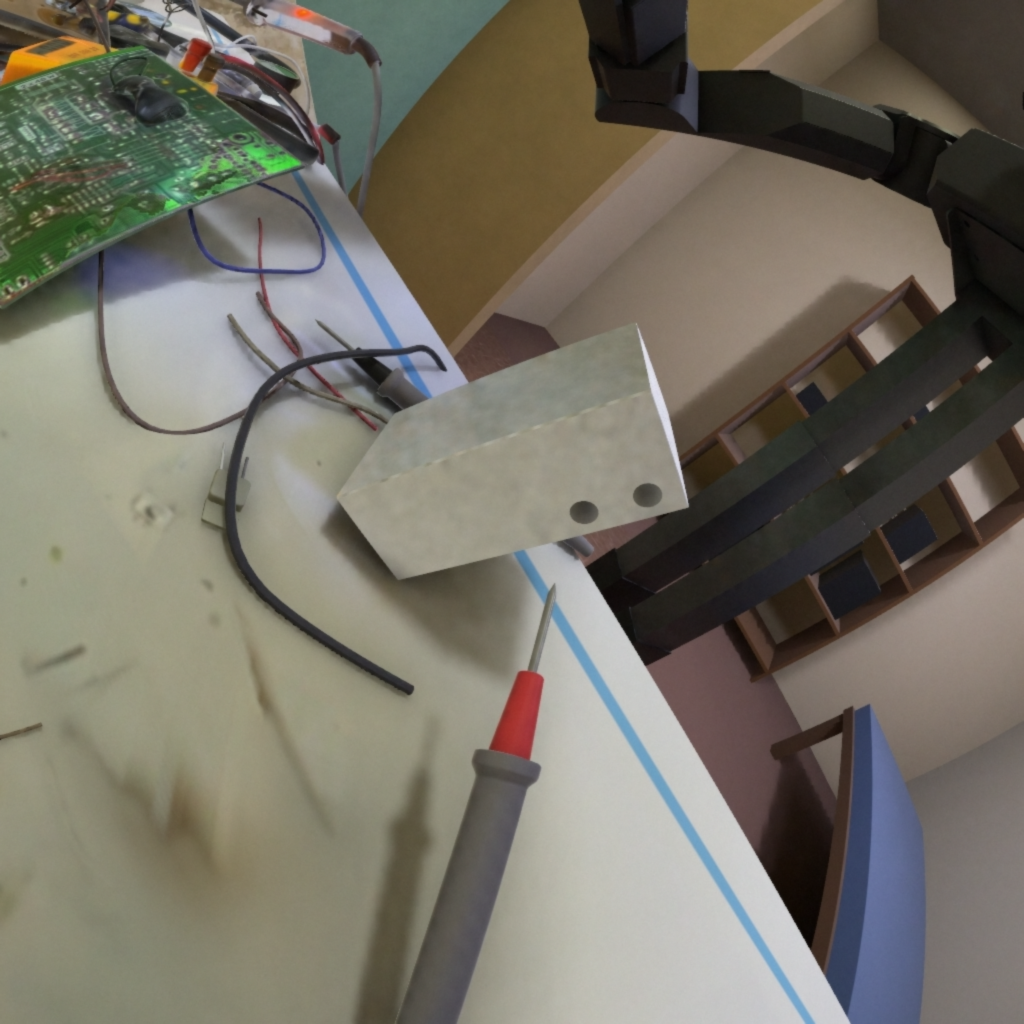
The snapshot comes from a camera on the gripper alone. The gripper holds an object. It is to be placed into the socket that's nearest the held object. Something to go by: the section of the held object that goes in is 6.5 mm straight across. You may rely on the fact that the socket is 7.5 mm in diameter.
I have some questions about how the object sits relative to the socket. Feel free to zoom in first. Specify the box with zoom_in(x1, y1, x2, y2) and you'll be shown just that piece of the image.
zoom_in(410, 420, 690, 700)
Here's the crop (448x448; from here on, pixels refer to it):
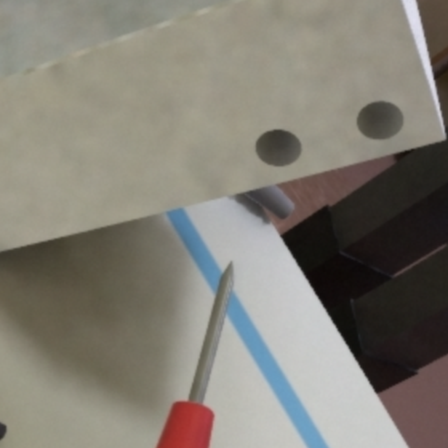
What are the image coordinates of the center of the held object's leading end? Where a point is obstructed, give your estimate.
(232, 259)
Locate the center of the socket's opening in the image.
(278, 148)
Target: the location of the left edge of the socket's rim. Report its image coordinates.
(255, 146)
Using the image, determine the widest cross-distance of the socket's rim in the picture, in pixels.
46 px
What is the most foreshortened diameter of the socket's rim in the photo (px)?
37 px
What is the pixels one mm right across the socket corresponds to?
6.2
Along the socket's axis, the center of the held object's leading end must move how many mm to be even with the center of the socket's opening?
25 mm
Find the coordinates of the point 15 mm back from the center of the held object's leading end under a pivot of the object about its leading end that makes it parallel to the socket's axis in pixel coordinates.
(221, 343)
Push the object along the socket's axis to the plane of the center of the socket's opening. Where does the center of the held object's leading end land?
(245, 151)
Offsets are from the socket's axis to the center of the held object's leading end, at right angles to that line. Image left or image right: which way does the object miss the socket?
Image left
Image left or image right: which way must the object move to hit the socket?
Image right
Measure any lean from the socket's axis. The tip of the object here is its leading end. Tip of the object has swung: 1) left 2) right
2
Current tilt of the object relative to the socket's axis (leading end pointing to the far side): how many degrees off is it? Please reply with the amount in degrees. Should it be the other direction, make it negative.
-18
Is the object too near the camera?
No
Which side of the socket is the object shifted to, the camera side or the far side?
The far side, 1 mm.
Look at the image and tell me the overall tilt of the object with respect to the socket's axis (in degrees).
19 degrees
